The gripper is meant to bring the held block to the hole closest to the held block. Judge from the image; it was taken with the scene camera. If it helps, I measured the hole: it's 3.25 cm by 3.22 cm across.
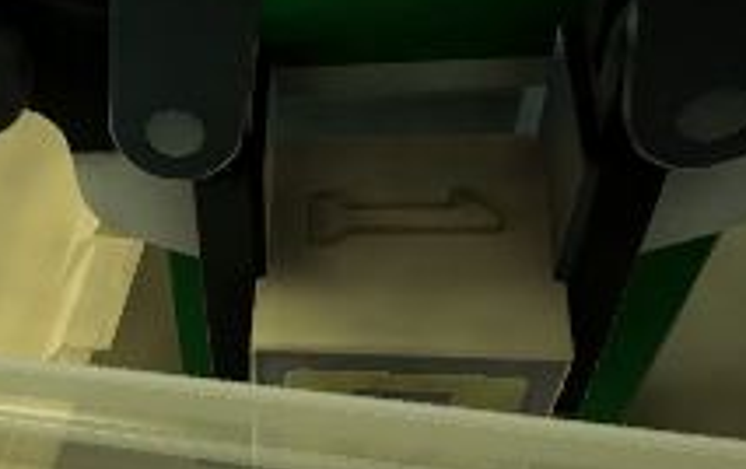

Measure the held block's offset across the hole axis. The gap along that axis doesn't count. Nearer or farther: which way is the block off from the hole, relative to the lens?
Farther
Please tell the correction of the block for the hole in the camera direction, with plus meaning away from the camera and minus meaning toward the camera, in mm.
-1.7 mm
